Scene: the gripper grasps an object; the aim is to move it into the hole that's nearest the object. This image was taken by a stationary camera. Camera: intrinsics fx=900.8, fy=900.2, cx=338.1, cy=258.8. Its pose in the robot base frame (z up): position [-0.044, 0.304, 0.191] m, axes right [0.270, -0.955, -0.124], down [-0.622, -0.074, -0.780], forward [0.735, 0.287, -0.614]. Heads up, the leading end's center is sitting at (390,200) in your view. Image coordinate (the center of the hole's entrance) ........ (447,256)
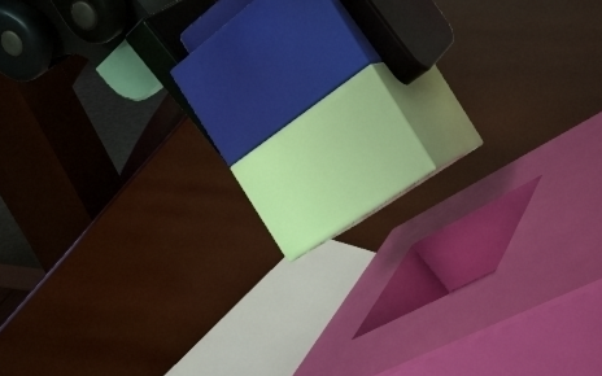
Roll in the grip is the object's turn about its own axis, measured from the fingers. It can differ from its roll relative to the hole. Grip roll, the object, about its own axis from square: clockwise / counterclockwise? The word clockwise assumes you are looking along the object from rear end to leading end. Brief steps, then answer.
Across its leading end, its midline runs from (324,243) to (463,154)
Square in the fingers, that would run from (330,239) to (458,157)
So it's rolled about 9° counterclockwise
Answer: Counterclockwise
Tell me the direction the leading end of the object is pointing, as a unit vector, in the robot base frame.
[-0.38, -0.57, -0.73]
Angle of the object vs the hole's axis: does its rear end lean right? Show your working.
Leading end at (390,200)
30 mm back along its center line: (302,59)
If it were straight, that would be at (285,68)
The difference has a component of 19.1 px right
At about 5.69 px/mm, that's 19.1 / 5.69 = 3.4 mm
Its rear end leans asin(3.4 / 30) = 7° that way, so its leading end points left
Answer: Yes
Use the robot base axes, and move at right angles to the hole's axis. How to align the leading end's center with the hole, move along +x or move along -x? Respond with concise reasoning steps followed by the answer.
Move right ≈ 1.8 mm, along [0.53, -0.73, 0.44]
Move to the far side ≈ -2.4 mm, along [0.84, 0.36, -0.42]
x: 1.8 × 0.53 + -2.4 × 0.84 = -1.1 mm
Answer: -x
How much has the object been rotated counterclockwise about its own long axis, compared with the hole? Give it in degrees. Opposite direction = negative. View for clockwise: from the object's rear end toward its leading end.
+12
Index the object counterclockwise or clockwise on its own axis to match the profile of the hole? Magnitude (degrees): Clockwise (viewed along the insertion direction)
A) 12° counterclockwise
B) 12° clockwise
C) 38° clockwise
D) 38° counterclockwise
B
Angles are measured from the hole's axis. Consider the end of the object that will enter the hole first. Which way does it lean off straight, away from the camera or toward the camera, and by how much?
Toward the camera, 13°
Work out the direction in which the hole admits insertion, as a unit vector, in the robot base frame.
[-0.14, -0.59, -0.79]
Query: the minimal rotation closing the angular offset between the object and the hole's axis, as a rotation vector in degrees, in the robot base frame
[1, -11, 8]
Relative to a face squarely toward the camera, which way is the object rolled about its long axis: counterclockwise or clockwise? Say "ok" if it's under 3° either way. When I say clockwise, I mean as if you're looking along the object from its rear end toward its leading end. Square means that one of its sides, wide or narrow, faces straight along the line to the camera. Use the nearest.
Clockwise
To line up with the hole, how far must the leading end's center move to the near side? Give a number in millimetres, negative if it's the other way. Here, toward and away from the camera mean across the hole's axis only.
+2.4
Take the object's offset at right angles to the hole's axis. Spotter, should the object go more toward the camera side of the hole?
Yes
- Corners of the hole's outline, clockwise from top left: (412,244), (542,174), (495,272), (351,340)
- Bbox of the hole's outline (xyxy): [351, 174, 542, 340]
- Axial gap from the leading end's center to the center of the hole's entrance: 14.1 mm
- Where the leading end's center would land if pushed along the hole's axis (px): (437,259)
